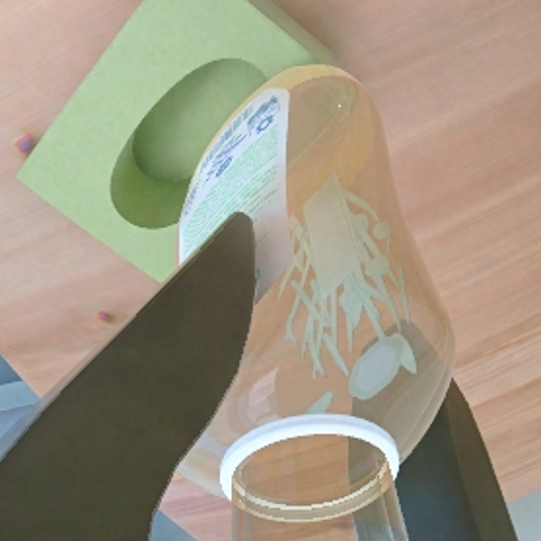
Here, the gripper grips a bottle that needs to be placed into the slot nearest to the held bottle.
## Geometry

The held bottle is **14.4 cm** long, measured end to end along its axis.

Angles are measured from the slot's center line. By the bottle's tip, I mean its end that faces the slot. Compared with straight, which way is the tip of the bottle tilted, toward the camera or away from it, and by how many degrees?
Away from the camera, 3°

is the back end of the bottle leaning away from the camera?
no

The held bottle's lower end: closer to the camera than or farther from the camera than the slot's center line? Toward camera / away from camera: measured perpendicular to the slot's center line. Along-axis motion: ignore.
closer

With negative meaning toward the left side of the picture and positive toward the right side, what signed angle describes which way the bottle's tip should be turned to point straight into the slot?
+2°
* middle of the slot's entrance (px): (187, 150)
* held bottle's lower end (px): (269, 149)
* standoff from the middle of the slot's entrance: 5.4 mm
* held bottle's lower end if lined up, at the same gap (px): (185, 156)
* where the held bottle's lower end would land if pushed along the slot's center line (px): (269, 143)
